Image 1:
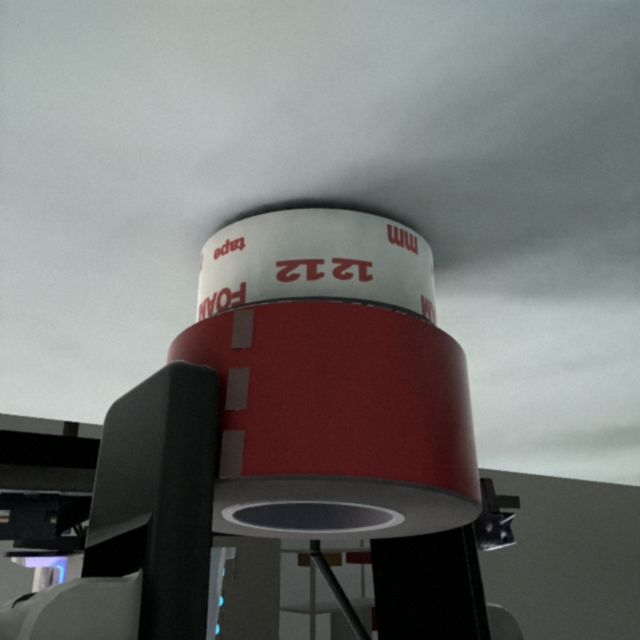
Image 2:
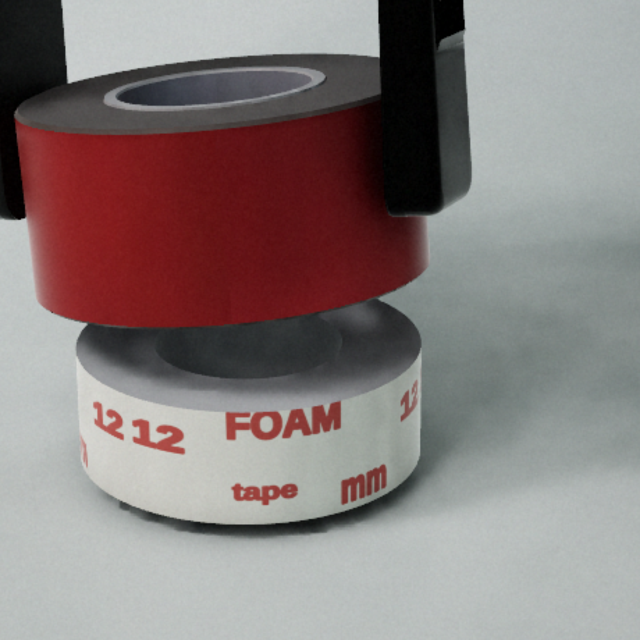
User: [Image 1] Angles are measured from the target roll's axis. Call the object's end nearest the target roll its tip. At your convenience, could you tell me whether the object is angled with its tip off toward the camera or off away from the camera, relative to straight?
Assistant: Away

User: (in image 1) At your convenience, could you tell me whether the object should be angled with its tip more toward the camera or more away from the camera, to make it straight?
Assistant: Toward

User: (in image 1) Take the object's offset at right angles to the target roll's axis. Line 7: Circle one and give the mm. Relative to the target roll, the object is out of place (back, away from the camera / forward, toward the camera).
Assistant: Forward, toward the camera, 5 mm

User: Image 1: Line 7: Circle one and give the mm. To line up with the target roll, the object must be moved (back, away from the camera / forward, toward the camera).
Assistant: Back, away from the camera, 5 mm
